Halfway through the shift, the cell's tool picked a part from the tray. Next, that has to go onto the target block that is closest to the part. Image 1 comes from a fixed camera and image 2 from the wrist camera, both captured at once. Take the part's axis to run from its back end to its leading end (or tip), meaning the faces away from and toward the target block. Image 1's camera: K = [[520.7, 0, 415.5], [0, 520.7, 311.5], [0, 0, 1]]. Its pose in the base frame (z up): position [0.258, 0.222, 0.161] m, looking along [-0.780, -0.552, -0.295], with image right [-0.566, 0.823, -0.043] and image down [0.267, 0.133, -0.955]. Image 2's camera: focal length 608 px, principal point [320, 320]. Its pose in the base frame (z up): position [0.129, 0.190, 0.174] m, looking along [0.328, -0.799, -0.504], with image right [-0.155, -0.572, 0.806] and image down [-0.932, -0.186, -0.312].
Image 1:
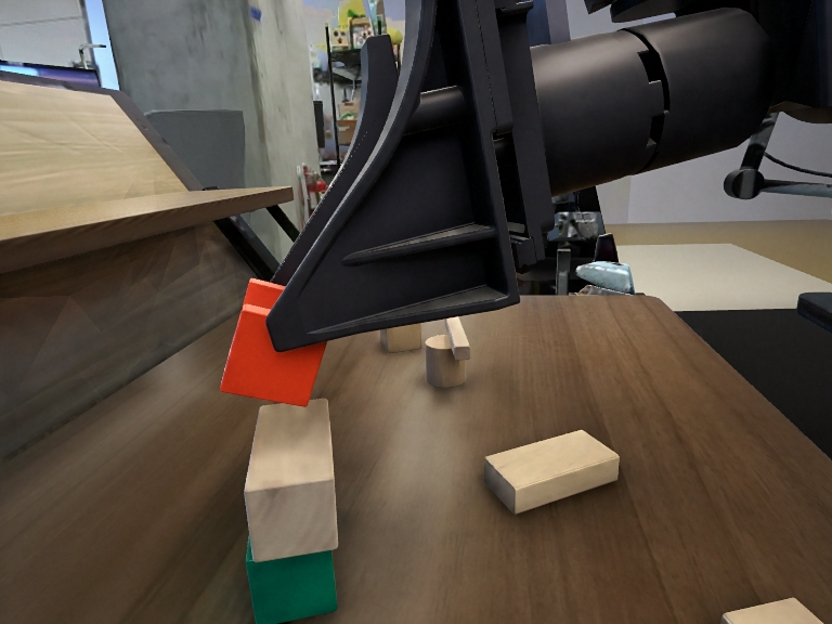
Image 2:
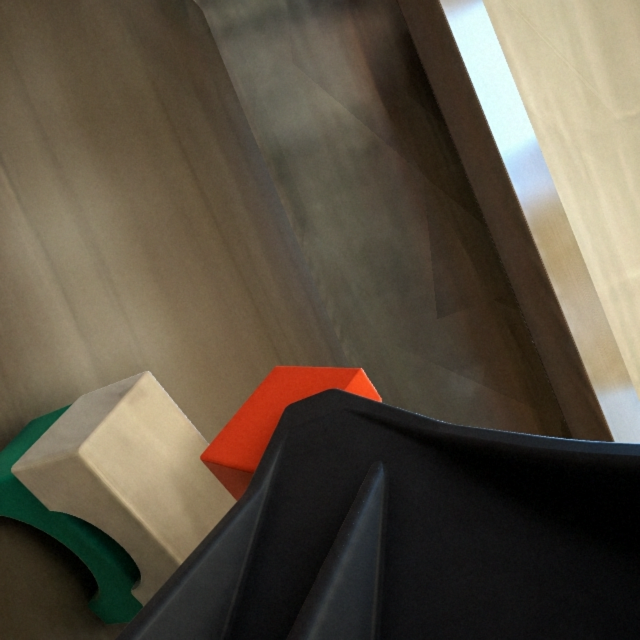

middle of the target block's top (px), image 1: [291, 436]
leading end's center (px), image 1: [265, 370]
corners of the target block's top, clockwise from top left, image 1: [258, 405], [328, 396], [334, 477], [241, 491]
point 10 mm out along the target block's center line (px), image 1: [288, 413]
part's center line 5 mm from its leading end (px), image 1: [268, 358]
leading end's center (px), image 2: [306, 492]
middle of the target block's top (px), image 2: [195, 495]
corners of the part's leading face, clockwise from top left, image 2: [276, 363], [389, 519], [334, 615], [197, 458]
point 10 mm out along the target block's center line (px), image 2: [224, 488]
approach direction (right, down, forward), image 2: [-0.81, 0.31, 0.50]
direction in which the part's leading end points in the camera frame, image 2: [-0.68, 0.06, 0.73]
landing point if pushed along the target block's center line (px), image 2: [237, 507]
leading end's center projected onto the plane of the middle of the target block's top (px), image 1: [272, 422]
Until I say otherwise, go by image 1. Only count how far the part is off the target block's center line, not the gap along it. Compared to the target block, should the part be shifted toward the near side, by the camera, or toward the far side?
Toward the near side, 14 mm.
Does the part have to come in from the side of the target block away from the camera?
Yes
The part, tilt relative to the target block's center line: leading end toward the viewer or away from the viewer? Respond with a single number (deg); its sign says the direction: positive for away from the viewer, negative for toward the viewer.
-1
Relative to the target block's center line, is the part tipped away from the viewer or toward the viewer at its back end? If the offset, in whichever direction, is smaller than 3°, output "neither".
neither
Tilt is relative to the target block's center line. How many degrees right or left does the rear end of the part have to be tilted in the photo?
21° left.
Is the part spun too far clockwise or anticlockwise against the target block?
anticlockwise
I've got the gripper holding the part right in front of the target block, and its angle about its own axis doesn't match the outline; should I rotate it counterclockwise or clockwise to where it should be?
Rotate it 3° clockwise.
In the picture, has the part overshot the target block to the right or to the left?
It has overshot to the left.
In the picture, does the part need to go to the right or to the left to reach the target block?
It needs to go to the right.
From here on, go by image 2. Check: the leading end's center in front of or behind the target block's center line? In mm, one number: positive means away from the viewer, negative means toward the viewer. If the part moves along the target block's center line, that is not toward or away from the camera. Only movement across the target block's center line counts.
15
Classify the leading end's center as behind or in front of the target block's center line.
behind
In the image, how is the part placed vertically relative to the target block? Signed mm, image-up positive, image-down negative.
-5 mm
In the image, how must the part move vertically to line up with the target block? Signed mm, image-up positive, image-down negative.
+5 mm
